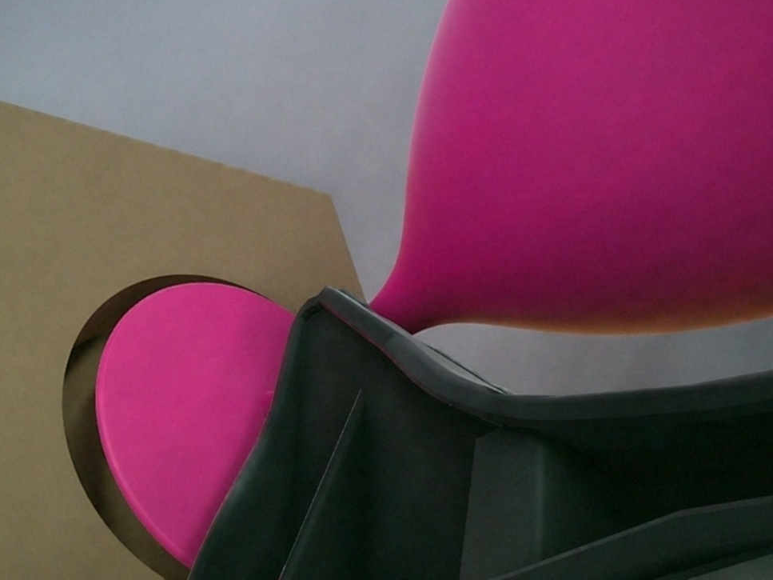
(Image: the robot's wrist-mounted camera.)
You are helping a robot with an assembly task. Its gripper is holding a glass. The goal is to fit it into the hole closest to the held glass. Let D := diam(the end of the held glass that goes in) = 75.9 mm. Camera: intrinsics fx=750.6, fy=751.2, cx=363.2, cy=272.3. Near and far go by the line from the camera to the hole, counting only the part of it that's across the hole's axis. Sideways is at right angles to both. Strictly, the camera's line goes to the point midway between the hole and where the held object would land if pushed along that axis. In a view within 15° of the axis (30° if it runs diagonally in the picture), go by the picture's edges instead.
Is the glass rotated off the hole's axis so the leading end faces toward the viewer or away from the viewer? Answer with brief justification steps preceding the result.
Leading end at (256, 427)
50 mm back along its center line: (405, 305)
If it were straight, that would be at (399, 310)
The difference has a component of 8.7 px away from the viewer
At about 2.97 px/mm, that's 8.7 / 2.97 = 2.9 mm
Its tail end leans asin(2.9 / 50) = 3° that way, so its leading end points toward the viewer
Answer: Toward
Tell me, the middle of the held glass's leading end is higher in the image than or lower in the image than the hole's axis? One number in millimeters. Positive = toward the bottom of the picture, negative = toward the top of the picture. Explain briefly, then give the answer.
Leading end at (256, 427), hole at (238, 420)
Gap along the axis ≈ 4.5 mm
Pushed straight in, it lands at (245, 436)
Its miss has a component of 16.3 px toward the bottom of the picture
Scale that way ≈ 4.39 px/mm
Offset = 16.3 / 4.39 = 3.7 mm
Answer: 3.7
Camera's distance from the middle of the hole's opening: 17.7 cm
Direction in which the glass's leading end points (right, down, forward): [-0.64, 0.57, 0.52]
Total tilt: 3 deg
